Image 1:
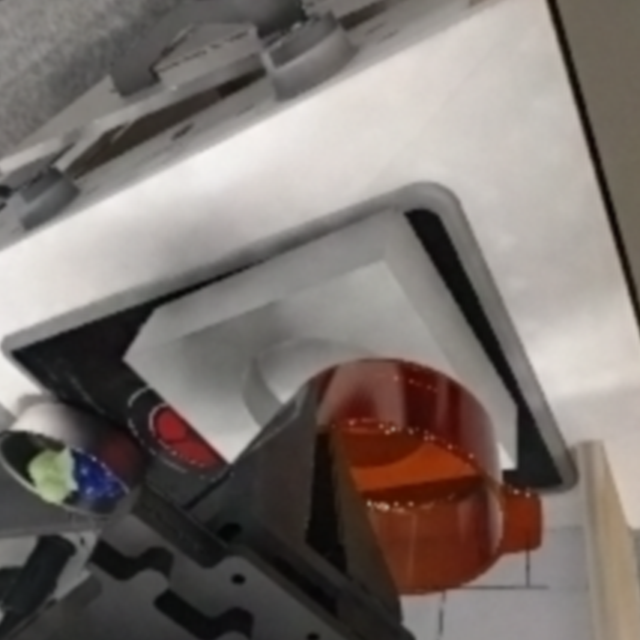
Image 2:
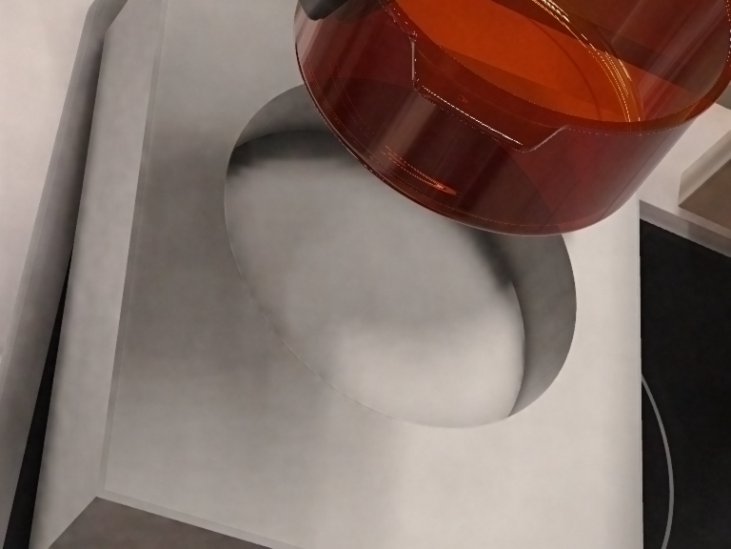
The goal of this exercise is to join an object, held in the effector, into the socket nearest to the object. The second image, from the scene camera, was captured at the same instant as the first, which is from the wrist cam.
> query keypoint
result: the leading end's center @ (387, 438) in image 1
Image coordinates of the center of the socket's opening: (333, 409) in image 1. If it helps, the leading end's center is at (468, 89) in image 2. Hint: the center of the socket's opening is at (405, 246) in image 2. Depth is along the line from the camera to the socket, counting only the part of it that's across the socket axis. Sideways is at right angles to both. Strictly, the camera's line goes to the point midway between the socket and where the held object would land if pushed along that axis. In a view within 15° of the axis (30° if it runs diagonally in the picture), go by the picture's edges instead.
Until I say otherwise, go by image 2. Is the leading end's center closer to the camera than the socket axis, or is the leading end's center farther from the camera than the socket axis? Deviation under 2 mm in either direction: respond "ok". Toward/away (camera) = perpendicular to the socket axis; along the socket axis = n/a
farther

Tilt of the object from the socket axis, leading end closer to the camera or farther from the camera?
closer

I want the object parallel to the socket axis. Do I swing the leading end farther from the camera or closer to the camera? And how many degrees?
farther, 2°

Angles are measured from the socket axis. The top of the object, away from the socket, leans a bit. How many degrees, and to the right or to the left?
8° to the left
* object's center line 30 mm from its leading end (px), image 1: (378, 499)
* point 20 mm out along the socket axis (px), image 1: (323, 446)
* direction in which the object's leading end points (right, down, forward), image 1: [0.20, -0.57, 0.79]
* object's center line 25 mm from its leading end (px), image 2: (519, 8)
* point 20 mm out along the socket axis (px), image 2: (453, 198)
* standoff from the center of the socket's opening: 20 mm
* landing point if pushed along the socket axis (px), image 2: (421, 140)
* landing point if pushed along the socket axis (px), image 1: (395, 399)
